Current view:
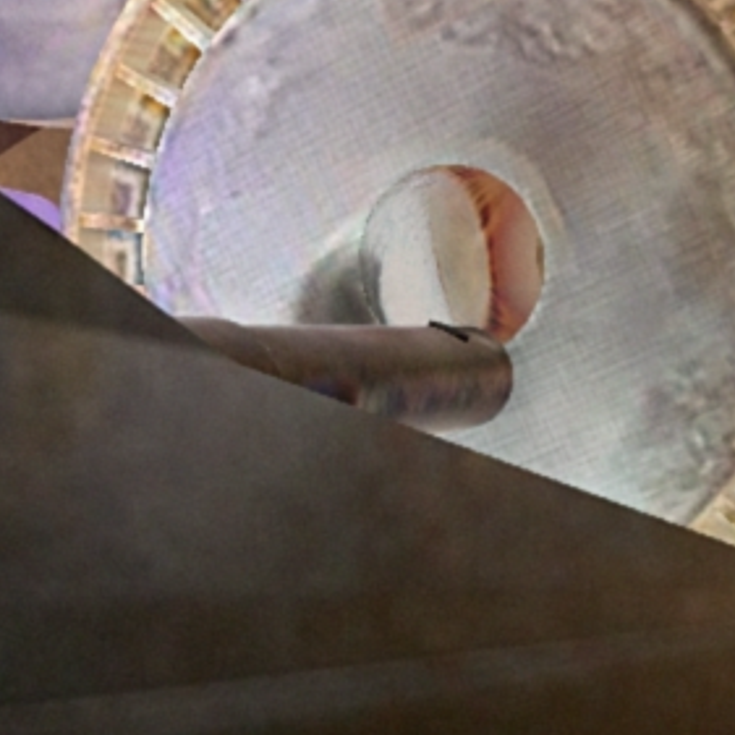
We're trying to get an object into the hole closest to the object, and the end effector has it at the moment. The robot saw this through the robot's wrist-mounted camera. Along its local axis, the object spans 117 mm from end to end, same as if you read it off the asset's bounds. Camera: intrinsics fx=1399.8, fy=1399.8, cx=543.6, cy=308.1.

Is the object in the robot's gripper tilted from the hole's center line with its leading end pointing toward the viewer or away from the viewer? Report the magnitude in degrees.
Away, 1°
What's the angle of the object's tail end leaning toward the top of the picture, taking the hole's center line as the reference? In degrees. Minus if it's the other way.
4
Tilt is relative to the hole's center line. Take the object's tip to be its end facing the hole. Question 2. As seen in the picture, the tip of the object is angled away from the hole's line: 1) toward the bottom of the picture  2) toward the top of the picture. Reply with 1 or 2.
1
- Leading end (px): [465, 376]
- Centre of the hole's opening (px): [450, 263]
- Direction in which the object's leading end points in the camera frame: [0.28, 0.01, 0.96]
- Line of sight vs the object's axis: 20°
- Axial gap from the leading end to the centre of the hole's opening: 2.9 mm
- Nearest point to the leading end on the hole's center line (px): [442, 263]
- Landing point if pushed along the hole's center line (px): [472, 374]
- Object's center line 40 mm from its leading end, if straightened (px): [343, 414]
